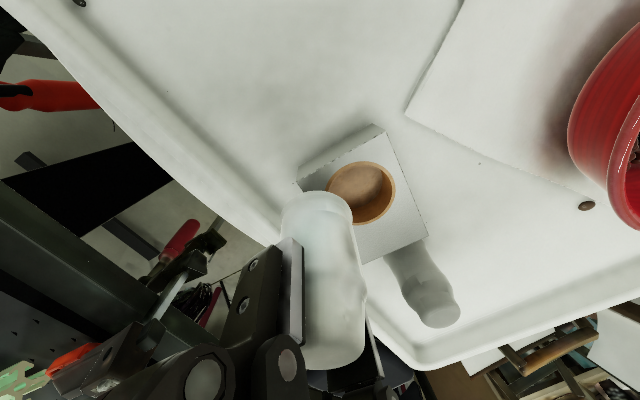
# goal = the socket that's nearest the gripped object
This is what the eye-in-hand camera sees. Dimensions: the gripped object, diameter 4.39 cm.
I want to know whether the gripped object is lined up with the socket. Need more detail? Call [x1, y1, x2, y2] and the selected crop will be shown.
[150, 120, 430, 400]
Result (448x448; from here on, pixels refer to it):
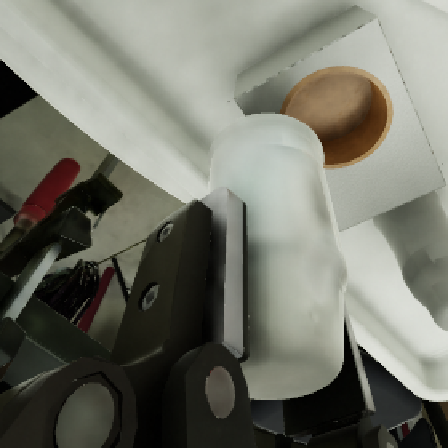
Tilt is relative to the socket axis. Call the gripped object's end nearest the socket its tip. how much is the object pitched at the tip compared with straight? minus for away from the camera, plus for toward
+7°
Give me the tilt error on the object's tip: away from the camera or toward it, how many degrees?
Toward the camera, 7°
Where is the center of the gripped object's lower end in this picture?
(266,159)
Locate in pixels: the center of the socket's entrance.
(335,121)
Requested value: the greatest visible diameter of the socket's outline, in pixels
105
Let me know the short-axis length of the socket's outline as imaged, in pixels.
90
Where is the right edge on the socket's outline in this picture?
(387,108)
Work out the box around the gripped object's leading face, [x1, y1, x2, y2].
[208, 111, 322, 199]
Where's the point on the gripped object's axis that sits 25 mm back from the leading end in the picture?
(269,210)
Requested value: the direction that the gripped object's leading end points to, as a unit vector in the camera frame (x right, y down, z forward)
[-0.05, -0.57, 0.82]
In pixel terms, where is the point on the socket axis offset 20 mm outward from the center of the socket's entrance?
(346,145)
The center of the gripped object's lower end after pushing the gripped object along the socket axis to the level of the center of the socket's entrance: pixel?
(265,135)
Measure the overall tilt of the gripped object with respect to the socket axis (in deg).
7
